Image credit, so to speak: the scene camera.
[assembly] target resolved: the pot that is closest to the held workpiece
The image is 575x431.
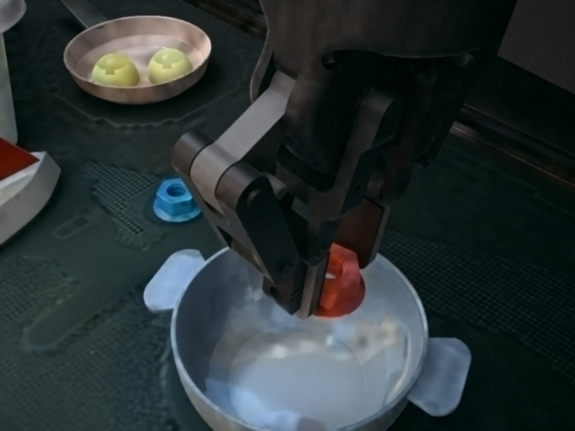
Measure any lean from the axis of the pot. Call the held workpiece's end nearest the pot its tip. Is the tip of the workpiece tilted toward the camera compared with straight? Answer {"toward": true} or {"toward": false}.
{"toward": false}
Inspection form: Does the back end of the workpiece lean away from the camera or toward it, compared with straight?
The back end leans 2.8° toward the camera.
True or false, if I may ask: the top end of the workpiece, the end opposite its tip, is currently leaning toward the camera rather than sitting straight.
True
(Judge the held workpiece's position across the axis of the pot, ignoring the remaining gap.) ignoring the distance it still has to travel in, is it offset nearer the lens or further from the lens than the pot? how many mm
nearer the lens, 6.3 mm
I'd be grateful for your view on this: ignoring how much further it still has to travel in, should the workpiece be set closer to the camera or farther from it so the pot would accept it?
farther
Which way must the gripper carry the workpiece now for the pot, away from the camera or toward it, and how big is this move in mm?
Away from the camera, 6.3 mm.
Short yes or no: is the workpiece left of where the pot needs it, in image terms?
No
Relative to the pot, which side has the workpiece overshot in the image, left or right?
Right
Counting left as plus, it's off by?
-10.1 mm
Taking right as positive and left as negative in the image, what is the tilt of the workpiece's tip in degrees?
-5.4°
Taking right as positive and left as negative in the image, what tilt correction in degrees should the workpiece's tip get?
5.4°
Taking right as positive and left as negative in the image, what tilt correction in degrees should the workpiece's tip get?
5.4°
